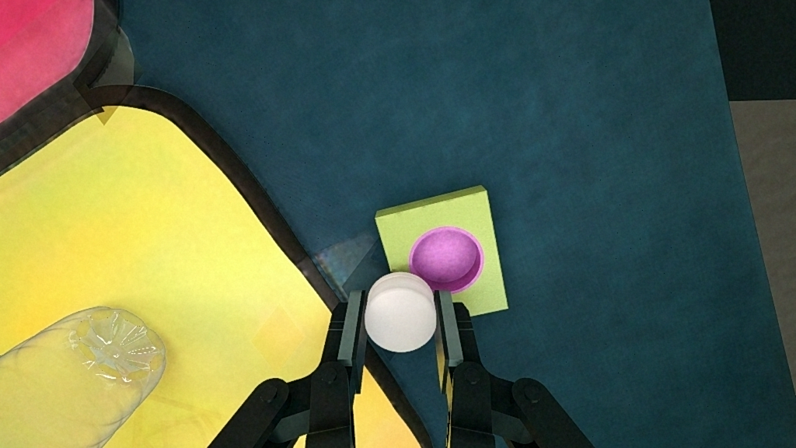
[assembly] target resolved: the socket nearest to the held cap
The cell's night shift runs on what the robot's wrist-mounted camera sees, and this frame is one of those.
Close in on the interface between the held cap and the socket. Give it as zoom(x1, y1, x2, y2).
zoom(260, 200, 490, 430)
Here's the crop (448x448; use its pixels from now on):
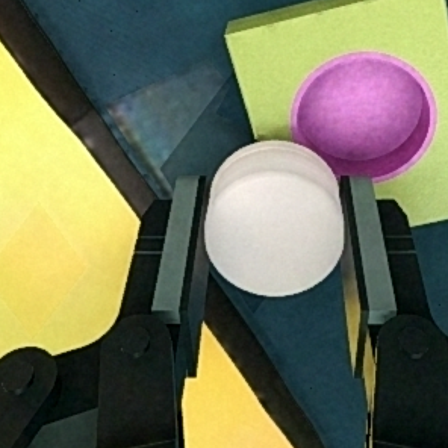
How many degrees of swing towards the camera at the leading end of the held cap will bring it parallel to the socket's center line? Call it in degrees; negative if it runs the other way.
3
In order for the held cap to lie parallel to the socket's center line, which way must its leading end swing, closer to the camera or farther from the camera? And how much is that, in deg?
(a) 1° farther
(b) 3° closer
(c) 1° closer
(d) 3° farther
b
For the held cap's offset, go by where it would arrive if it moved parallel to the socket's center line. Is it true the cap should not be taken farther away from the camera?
Yes
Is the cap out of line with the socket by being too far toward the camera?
No
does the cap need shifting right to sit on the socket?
yes
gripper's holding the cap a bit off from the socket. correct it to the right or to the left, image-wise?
to the right
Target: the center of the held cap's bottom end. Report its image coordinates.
(274, 199)
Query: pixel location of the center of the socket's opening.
(363, 120)
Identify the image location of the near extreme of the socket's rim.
(358, 58)
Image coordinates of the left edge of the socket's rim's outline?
(297, 127)
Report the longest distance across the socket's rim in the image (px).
134 px
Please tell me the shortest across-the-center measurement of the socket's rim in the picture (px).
120 px
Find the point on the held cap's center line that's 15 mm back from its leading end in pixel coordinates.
(274, 233)
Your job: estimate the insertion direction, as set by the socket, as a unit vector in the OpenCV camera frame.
[0.02, -0.32, 0.95]
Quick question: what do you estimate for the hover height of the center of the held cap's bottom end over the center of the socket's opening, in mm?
14.0 mm
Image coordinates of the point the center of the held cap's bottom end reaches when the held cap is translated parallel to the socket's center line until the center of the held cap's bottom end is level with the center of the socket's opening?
(275, 171)
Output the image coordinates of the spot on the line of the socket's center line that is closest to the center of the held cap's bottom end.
(370, 145)
